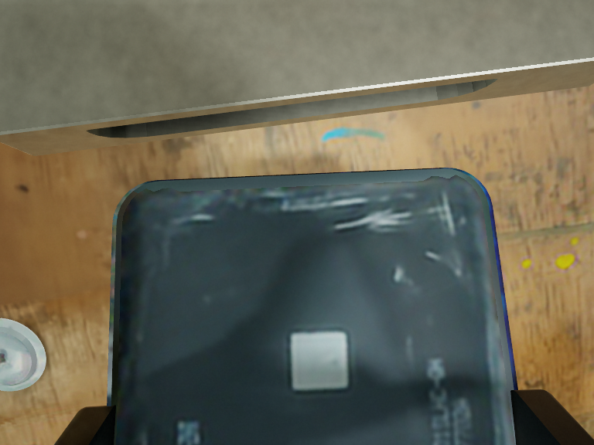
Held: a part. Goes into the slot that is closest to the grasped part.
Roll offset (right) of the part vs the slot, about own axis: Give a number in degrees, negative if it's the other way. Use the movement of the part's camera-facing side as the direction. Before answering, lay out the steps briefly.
Across its leading end, its midline runs from x=142, y=183 to x=459, y=169
Matched to the slot, that would run from x=143, y=184 to x=460, y=168
So it's rolled about 1° right
=> 1

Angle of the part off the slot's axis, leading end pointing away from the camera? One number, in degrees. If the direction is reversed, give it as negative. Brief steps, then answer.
If it were straight, the part would be seen about 81° from end-on
It's seen about 72° from end-on
Its tail end leans 81 - 72 = 9° closer to the camera, so its leading end points farther from the camera
=> 9

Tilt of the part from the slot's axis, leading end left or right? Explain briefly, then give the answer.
Leading end at x=301, y=176
30 mm back along its center line: x=309, y=318
If it were straight, that would be at x=320, y=316
The difference has a component of 10.6 px left
At about 4.85 px/mm, that's 10.6 / 4.85 = 2.2 mm
Its tail end leans asin(2.2 / 30) = 4° that way, so its leading end points right
=> Right
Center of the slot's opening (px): x=293, y=111
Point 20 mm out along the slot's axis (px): x=305, y=203
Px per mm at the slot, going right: 4.7
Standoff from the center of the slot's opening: 13.9 mm
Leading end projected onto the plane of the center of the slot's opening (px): x=293, y=113
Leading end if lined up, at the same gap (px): x=301, y=175
